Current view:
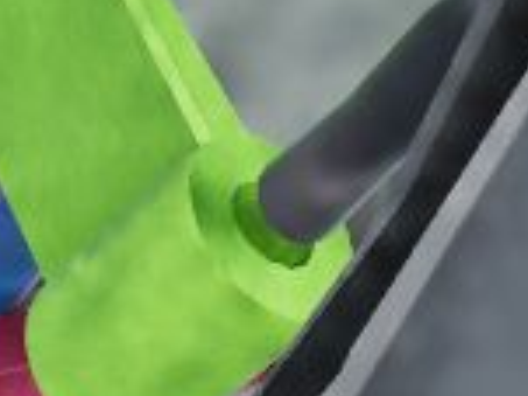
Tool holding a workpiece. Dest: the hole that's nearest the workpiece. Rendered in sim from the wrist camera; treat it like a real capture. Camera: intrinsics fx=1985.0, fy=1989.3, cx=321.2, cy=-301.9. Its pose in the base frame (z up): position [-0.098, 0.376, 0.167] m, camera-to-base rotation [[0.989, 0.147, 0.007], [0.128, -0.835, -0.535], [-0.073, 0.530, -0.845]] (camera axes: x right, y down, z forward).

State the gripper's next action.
Swing the workpiece's back end 15° further from the camera, pivoting on its leading end. Move the workpiece 7.4 mm further from the camera. Then push it straight in.
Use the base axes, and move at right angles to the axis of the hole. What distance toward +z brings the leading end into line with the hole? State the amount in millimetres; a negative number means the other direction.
-6.3
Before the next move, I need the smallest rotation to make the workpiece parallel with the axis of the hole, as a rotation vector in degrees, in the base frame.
[-11, 7, -8]
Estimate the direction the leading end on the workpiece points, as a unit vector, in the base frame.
[-0.39, -0.89, -0.23]
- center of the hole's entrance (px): [272, 224]
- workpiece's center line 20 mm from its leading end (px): [425, 93]
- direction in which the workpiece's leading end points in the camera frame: [-0.49, 0.56, 0.67]
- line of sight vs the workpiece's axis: 38°
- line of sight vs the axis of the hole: 52°
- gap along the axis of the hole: 9.2 mm
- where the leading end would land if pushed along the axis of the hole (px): [228, 257]
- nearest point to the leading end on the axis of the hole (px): [339, 167]
